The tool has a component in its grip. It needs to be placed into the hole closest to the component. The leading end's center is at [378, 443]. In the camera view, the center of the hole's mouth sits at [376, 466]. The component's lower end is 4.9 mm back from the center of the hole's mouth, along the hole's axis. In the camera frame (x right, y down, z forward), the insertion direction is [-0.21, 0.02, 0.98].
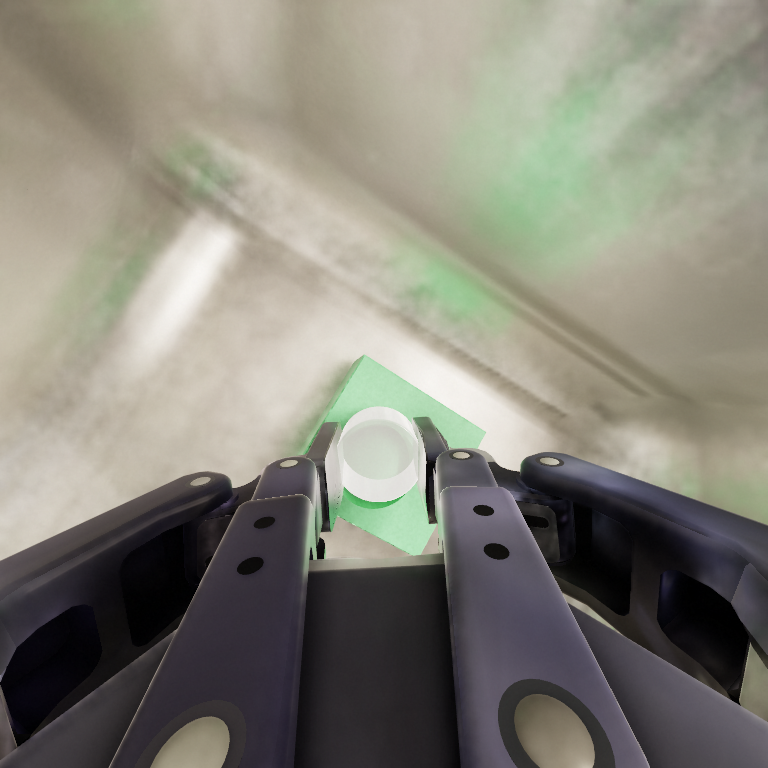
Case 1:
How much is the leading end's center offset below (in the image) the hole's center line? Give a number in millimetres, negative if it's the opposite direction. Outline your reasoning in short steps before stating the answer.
Leading end at [378, 443], hole at [376, 466]
Gap along the axis ≈ 4.9 mm
Pushed straight in, it lands at [376, 441]
Its miss has a component of 24.6 px toward the top of the picture
Scale that way ≈ 2.5 px/mm
Offset = 24.6 / 2.5 = 9.8 mm
=> -9.8

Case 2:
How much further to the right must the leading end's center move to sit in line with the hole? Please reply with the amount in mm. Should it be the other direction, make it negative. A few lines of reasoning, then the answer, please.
Leading end at [378, 443], hole at [376, 466]
Gap along the axis ≈ 4.9 mm
Pushed straight in, it lands at [376, 441]
Its miss has a component of 0.1 px to the left
Scale that way ≈ 2.45 px/mm
Offset = 0.1 / 2.45 = 0.0 mm
=> 0.0

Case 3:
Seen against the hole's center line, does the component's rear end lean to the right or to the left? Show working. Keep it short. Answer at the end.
Leading end at [378, 443]
10 mm back along its center line: [378, 453]
If it were straight, that would be at [384, 448]
The difference has a component of 5.3 px to the left
At about 2.74 px/mm, that's 5.3 / 2.74 = 1.9 mm
Its rear end leans asin(1.9 / 10) = 11° that way, so its leading end points to the right
=> left

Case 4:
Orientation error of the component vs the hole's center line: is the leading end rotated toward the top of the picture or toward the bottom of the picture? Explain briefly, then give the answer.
Leading end at [378, 443]
10 mm back along its center line: [378, 453]
If it were straight, that would be at [384, 448]
The difference has a component of 5.2 px toward the bottom of the picture
At about 2.81 px/mm, that's 5.2 / 2.81 = 1.9 mm
Its rear end leans asin(1.9 / 10) = 11° that way, so its leading end points toward the top of the picture
=> up
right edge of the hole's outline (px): [416, 464]
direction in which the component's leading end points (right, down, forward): [-0.01, -0.16, 0.99]
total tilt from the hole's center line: 16°
